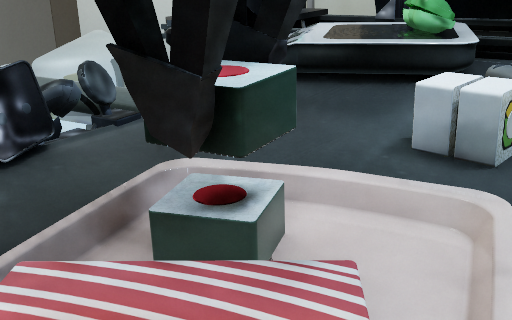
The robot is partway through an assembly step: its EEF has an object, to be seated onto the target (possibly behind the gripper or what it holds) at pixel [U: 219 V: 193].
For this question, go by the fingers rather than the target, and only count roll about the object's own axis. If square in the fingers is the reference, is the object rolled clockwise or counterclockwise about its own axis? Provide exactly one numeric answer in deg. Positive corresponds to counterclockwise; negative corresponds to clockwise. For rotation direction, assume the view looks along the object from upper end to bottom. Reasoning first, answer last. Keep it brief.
Across its bottom, its midline runs from [178, 128] to [272, 142]
Square in the fingers, that would run from [174, 130] to [275, 140]
So it's rolled about 7° clockwise
Answer: -7
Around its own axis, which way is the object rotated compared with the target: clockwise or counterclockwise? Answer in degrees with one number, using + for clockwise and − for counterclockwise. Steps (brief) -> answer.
Across its bottom, its midline runs from [178, 128] to [272, 142]
Matched to the target, that would run from [171, 131] to [277, 139]
So it's rolled about 12° clockwise
Answer: 12
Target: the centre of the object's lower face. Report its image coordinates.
[223, 135]
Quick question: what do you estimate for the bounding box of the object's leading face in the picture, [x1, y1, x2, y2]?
[143, 115, 298, 160]
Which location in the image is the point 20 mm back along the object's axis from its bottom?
[220, 74]
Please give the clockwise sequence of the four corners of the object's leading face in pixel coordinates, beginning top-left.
[143, 143], [208, 115], [298, 127], [242, 160]
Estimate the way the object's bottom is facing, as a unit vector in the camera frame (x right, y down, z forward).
[0.03, 0.94, 0.33]
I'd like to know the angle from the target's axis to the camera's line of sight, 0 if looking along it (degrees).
68 deg
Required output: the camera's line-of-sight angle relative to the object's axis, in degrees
73 deg
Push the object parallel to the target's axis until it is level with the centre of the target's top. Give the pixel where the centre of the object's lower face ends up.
[226, 195]
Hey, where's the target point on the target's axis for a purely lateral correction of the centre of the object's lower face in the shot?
[216, 134]
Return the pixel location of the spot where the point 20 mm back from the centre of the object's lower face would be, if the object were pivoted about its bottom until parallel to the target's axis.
[220, 74]
